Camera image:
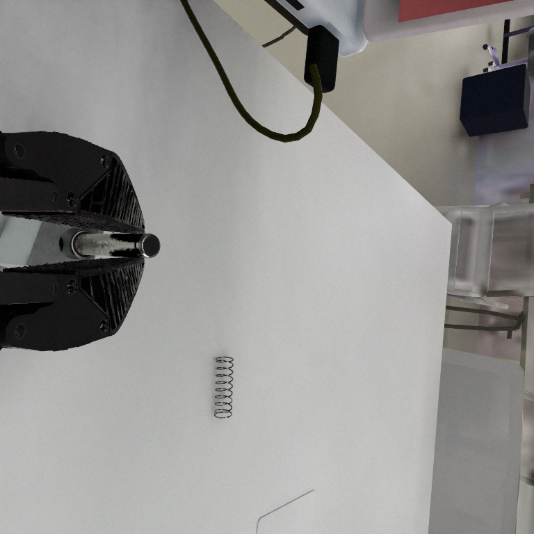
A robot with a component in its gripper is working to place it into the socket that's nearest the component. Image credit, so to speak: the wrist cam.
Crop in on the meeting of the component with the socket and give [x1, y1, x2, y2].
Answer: [20, 190, 140, 310]
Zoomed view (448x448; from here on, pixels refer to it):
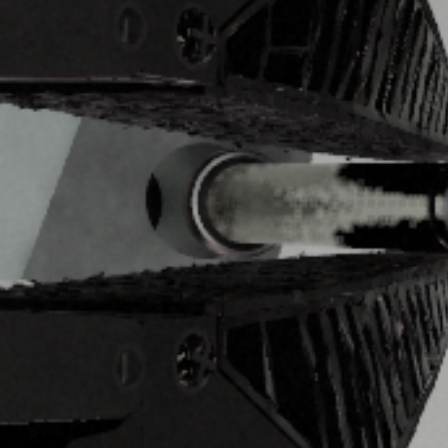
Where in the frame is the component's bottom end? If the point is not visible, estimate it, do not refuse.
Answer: (236, 203)
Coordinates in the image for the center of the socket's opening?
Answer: (205, 201)
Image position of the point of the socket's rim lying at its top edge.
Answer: (203, 142)
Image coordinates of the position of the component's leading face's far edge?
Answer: (288, 203)
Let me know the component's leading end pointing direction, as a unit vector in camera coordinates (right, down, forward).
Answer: [-0.79, -0.05, 0.62]
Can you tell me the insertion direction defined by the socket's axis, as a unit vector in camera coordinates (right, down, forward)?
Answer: [-0.78, -0.03, 0.62]
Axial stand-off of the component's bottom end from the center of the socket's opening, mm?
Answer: 0.9 mm
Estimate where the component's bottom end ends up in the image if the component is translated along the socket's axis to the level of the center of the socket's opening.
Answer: (232, 203)
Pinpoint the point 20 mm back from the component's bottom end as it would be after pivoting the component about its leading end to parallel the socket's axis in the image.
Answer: (312, 203)
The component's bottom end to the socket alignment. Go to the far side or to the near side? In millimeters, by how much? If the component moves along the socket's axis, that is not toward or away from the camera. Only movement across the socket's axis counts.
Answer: 3.7 mm to the near side
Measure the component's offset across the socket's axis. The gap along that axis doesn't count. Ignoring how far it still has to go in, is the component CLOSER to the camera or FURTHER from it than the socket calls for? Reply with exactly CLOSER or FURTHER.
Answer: FURTHER
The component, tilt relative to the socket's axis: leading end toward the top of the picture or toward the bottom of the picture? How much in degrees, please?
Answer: 1 deg up
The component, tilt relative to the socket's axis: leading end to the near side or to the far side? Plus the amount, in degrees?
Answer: 1 deg to the near side
